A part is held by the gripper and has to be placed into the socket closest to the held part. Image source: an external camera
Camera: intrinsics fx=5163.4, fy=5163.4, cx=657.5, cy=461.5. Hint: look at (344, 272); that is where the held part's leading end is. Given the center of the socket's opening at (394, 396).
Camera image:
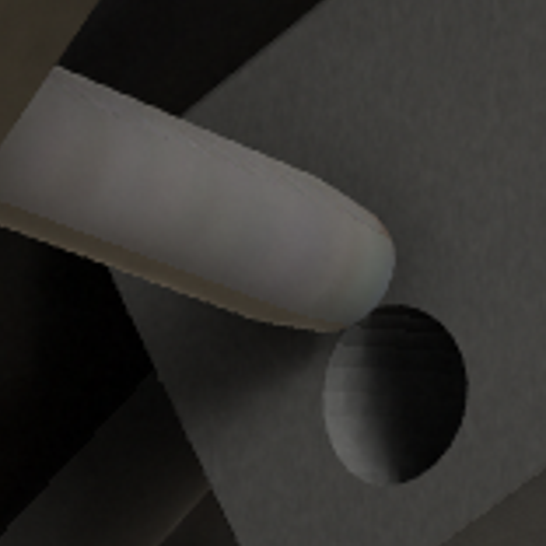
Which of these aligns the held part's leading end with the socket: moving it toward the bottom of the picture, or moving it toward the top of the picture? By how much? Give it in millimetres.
12.2 mm down
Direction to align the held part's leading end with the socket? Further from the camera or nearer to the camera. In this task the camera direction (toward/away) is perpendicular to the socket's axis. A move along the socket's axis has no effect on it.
Nearer
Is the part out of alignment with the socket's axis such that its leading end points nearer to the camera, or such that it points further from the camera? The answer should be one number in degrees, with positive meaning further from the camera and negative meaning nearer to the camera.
5
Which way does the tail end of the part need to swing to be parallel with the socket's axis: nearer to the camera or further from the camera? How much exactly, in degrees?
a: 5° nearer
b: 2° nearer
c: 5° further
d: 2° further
c
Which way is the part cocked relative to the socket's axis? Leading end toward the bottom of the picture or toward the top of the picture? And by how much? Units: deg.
8° down
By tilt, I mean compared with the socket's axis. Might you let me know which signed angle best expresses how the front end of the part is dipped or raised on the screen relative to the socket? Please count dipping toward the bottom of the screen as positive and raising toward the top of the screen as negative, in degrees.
+8°
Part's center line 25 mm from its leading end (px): (215, 223)
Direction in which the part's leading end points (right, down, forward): [0.45, 0.16, 0.88]
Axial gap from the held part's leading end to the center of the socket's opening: 3.8 mm
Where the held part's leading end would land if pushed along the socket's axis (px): (366, 274)
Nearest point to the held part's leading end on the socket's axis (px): (372, 395)
